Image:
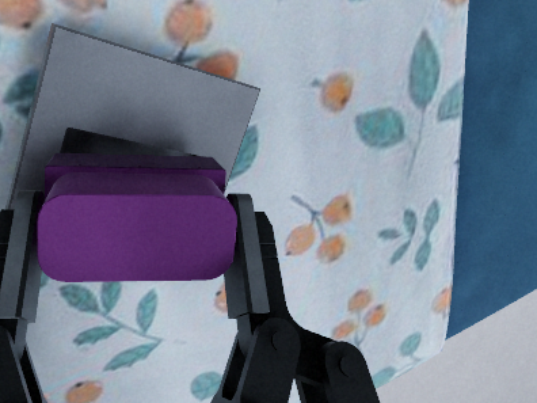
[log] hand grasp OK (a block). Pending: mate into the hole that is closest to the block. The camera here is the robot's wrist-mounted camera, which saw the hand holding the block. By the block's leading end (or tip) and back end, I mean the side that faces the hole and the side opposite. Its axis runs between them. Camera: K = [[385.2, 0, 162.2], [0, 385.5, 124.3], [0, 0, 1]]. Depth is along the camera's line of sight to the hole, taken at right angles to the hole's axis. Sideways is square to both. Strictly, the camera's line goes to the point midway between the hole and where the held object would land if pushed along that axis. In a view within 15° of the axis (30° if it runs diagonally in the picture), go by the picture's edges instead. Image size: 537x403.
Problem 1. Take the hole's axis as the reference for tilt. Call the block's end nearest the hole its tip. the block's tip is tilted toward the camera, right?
no
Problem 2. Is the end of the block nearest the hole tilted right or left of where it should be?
right
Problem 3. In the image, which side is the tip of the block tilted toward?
Right
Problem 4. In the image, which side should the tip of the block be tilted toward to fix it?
Left
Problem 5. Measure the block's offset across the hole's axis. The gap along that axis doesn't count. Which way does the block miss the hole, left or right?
left
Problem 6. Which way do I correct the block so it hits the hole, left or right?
right
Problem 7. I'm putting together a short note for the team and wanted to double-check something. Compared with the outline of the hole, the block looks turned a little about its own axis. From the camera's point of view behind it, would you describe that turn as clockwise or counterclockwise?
Counterclockwise
